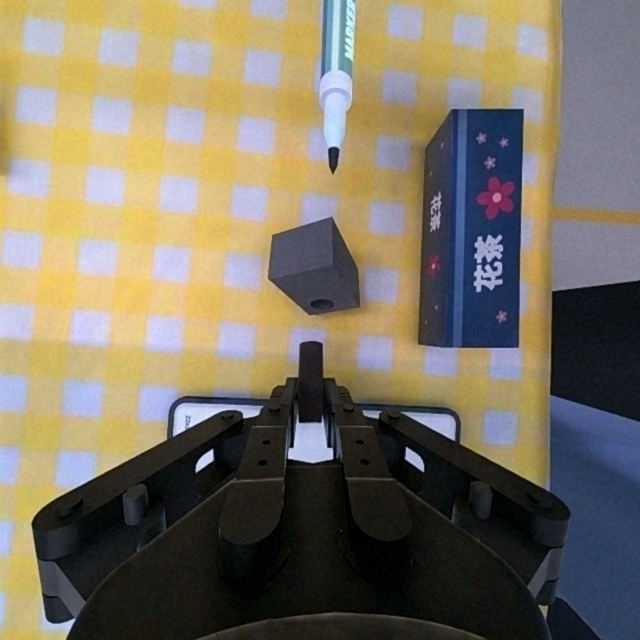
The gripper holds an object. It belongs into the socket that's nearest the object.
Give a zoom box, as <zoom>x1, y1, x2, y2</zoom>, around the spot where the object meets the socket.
<zoom>230, 280, 440, 490</zoom>
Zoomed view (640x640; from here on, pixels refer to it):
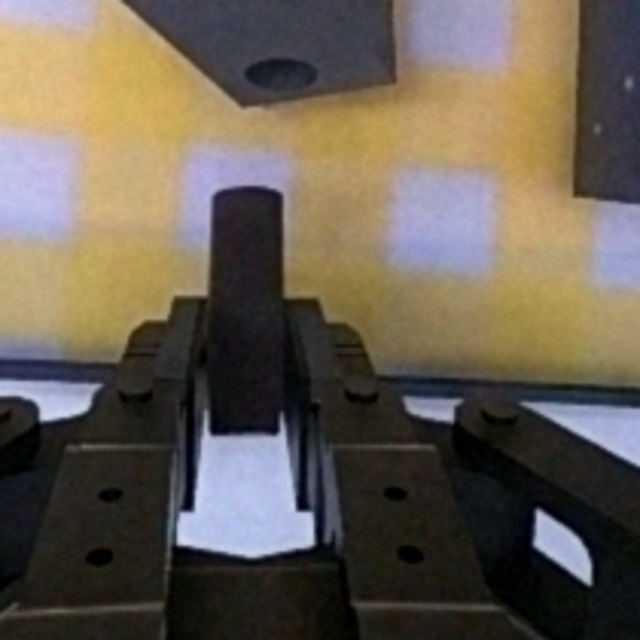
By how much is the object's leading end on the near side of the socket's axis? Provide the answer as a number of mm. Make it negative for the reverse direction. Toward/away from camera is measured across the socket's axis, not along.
-1.5
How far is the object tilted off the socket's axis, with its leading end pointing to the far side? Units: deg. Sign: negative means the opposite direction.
5
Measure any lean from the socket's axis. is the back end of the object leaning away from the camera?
no
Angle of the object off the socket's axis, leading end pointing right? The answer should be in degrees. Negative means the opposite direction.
-1
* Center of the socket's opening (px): (281, 75)
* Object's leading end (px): (247, 196)
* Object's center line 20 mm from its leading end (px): (246, 289)
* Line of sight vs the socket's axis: 64°
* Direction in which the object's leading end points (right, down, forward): [-0.01, -0.89, 0.46]
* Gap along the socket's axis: 27.9 mm
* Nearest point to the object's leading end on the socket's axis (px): (280, 194)
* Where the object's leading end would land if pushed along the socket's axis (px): (250, 77)
